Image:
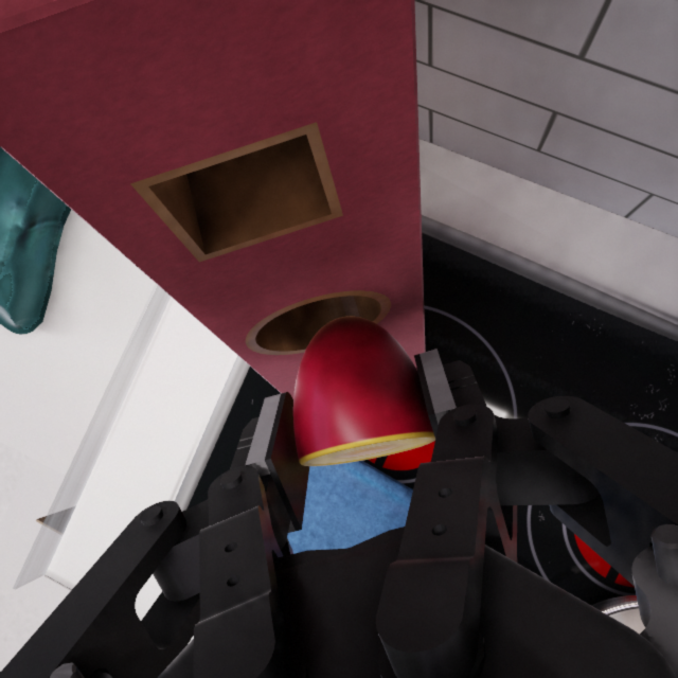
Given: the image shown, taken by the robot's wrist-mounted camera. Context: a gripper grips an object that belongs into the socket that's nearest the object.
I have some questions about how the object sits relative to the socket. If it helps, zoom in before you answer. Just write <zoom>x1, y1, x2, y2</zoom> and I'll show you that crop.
<zoom>170, 160, 520, 510</zoom>
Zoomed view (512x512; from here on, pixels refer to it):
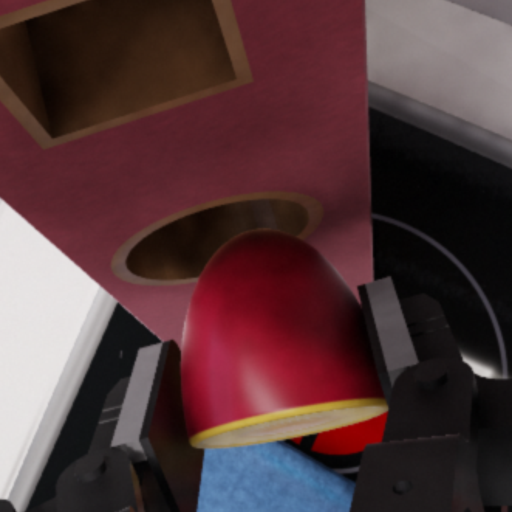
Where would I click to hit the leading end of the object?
[253, 232]
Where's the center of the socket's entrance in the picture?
[218, 242]
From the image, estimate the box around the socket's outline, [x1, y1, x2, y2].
[125, 198, 308, 280]
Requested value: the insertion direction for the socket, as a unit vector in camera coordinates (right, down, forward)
[-0.27, -0.91, 0.31]
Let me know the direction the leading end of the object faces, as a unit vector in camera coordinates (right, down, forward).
[-0.18, -0.94, 0.29]
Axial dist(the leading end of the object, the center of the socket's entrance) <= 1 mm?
Yes
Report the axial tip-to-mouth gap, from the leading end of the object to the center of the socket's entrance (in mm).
0.6
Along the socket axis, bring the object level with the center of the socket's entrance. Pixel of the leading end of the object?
[252, 229]
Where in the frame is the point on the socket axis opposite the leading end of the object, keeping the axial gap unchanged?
[219, 245]
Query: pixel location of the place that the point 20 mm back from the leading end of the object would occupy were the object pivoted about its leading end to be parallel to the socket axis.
[281, 325]
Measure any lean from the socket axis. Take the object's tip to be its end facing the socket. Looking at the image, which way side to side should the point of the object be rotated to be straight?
Left
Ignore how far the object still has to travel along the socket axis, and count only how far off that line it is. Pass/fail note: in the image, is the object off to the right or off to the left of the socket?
Off to the right
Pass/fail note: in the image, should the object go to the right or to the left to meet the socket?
To the left
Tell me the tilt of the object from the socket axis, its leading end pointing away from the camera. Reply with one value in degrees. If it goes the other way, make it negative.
-1.5
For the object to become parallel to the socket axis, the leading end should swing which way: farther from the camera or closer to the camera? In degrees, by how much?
1.5° farther
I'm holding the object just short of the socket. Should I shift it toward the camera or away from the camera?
I should shift it away from the camera.
